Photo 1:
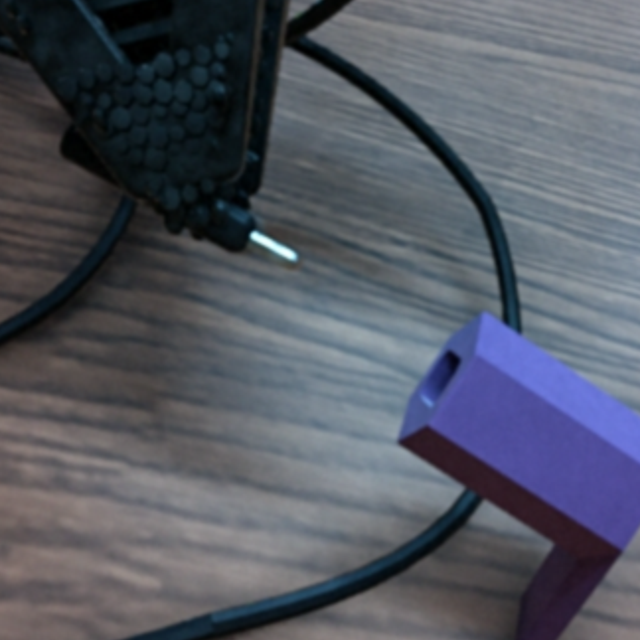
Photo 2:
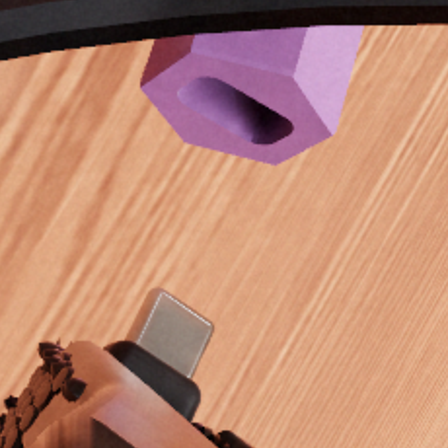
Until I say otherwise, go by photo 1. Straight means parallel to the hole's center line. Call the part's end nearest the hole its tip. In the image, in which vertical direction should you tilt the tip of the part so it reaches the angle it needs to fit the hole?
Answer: Down
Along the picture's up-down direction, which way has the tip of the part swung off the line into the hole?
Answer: Upward
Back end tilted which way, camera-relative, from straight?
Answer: Away from the camera.
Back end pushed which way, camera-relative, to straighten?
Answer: Toward the camera.
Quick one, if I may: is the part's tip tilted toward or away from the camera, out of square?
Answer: Toward
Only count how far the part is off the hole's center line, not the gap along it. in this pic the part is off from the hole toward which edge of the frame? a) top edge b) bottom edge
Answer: a
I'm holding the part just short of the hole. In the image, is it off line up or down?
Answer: up
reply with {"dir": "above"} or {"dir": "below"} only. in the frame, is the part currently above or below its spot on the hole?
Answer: {"dir": "above"}
